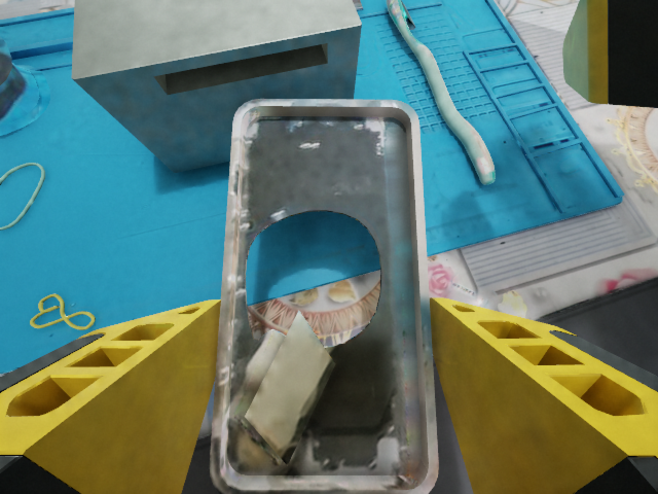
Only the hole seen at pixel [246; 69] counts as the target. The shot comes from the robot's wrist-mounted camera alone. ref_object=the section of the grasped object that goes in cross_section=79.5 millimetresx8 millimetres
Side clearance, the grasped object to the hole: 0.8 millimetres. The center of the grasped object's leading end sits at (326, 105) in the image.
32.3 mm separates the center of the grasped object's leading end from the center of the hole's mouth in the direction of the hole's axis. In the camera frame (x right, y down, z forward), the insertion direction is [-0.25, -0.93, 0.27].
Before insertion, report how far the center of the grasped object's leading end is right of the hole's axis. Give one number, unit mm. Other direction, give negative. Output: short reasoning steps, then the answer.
Leading end at (326, 105), hole at (246, 69)
Gap along the axis ≈ 32.3 mm
Pushed straight in, it lands at (310, 53)
Its miss has a component of 65.9 px right
Scale that way ≈ 2.07 px/mm
Offset = 65.9 / 2.07 = 31.8 mm
So: 31.8

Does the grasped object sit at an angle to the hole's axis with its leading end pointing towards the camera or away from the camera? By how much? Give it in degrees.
7° towards

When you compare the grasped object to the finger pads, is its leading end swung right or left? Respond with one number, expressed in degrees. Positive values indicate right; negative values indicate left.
1

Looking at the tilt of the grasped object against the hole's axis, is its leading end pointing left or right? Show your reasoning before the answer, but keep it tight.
Leading end at (326, 105)
50 mm back along its center line: (325, 213)
If it were straight, that would be at (357, 204)
The difference has a component of 32.0 px left
At about 2.46 px/mm, that's 32.0 / 2.46 = 13.0 mm
Its tail end leans asin(13.0 / 50) = 15° that way, so its leading end points right
So: Right

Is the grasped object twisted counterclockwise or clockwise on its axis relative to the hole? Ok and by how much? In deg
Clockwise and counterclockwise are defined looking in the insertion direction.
0°

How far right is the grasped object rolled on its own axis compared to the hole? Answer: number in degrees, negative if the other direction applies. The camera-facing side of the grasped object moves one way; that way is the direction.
0
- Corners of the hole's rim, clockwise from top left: (153, 76), (327, 43), (327, 63), (167, 95)
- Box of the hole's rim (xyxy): [153, 43, 327, 95]
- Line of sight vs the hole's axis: 37°
